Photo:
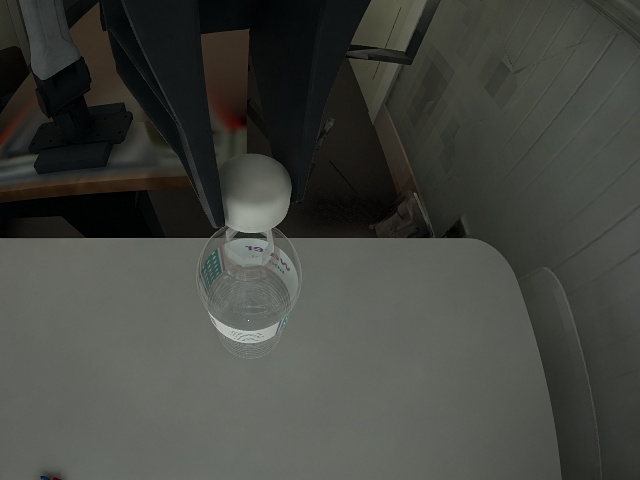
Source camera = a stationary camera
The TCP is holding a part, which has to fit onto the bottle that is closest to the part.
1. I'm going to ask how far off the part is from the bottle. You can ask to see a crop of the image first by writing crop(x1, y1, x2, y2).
crop(150, 160, 300, 310)
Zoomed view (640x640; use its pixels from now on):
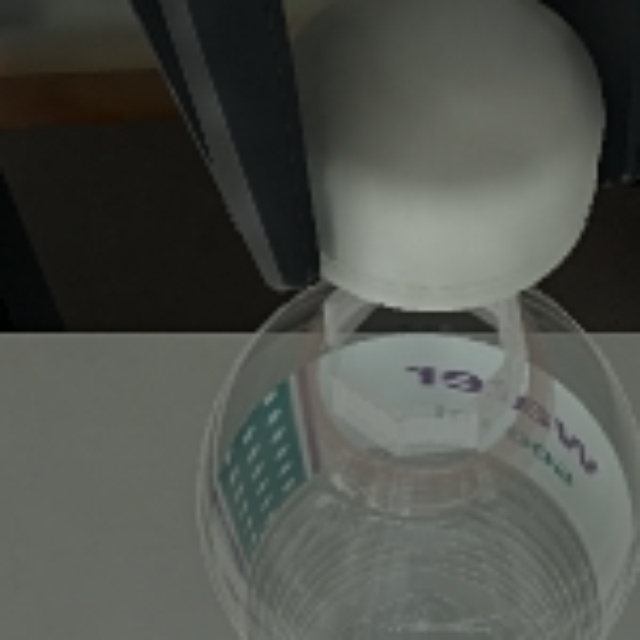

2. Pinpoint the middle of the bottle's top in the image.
(423, 327)

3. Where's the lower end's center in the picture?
(432, 173)

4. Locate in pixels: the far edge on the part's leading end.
(437, 54)

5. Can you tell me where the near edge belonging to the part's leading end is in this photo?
(428, 312)

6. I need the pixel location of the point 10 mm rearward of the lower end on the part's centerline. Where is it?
(437, 99)

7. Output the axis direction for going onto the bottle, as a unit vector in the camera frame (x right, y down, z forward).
[-0.20, 0.49, 0.85]

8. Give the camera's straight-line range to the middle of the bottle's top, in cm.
14.8 cm

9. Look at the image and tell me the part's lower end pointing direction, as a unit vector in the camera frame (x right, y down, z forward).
[-0.22, 0.51, 0.83]

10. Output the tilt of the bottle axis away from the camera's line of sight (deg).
30

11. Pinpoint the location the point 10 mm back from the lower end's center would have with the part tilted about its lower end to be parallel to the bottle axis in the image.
(435, 101)

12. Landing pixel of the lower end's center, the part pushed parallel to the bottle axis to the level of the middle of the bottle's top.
(426, 354)

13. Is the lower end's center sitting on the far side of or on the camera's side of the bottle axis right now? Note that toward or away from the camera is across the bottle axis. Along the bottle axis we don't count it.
Camera's side

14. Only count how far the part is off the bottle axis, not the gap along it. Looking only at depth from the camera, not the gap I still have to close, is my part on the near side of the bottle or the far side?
It's on the near side.

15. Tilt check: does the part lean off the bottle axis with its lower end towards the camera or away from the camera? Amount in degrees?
2° towards

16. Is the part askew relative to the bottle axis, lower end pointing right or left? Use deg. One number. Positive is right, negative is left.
-1

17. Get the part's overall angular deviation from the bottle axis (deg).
2
